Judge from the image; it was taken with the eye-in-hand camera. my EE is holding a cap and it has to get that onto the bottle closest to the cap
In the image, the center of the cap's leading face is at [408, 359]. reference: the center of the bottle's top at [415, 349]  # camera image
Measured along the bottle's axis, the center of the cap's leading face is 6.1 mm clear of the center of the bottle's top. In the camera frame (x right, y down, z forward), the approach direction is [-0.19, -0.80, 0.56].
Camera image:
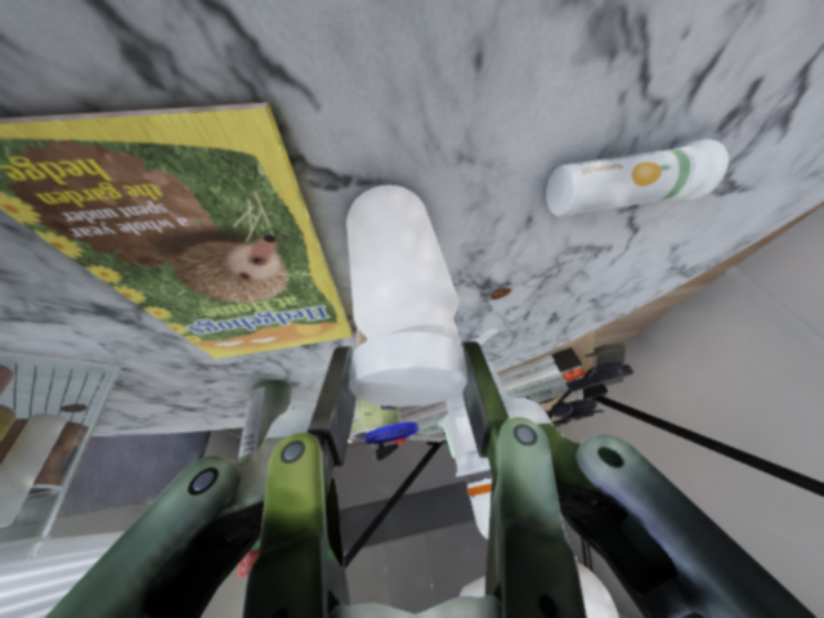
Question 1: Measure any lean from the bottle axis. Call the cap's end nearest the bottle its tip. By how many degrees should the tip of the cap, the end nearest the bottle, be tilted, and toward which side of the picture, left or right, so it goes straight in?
8° to the left

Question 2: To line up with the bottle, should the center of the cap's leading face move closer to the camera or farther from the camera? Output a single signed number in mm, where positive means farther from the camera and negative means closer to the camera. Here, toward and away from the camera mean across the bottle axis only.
4.6

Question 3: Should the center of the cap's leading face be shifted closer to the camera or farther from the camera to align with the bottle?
farther

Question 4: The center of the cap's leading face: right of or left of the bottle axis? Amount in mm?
3.5 mm left

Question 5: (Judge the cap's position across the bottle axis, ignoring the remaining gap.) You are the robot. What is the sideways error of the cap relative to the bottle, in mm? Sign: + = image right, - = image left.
-3.5 mm

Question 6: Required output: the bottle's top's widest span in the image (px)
92

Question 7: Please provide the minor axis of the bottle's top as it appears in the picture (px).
41

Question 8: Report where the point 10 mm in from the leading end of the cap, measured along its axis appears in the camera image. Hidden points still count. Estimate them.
[409, 383]

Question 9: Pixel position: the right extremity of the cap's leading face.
[464, 355]

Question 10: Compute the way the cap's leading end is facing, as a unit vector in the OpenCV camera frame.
[-0.05, -0.82, 0.57]

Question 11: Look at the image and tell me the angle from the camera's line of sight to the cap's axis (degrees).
66

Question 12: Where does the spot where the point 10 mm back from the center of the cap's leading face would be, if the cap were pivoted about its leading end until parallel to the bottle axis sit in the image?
[413, 382]

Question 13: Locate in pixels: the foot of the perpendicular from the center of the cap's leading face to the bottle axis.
[417, 362]

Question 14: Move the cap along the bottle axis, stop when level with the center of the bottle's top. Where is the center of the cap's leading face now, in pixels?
[406, 346]
